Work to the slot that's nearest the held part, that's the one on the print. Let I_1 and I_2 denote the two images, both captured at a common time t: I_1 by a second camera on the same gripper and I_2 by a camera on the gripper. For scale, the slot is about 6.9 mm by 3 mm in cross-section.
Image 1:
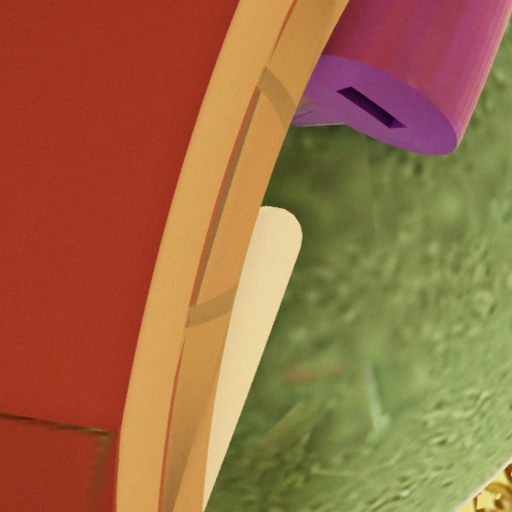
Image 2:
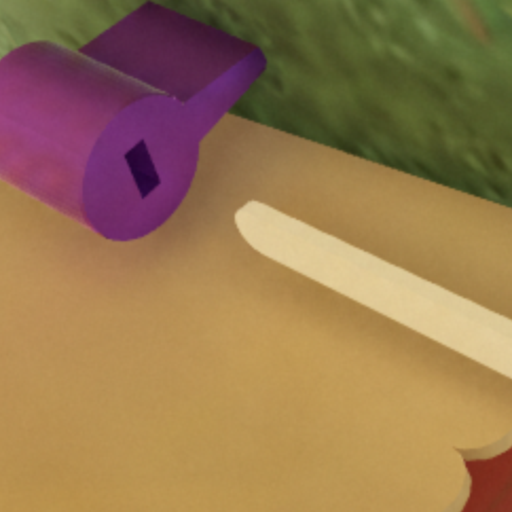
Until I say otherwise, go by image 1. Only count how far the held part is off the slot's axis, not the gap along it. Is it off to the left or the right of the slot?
left

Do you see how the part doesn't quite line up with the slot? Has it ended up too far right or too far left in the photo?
It's ended up too far left.

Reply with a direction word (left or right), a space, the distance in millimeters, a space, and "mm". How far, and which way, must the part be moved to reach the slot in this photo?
right 4 mm

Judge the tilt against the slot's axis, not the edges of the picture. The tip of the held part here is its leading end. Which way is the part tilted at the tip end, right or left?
Left

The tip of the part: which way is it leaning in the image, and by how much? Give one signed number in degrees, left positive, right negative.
6.6°
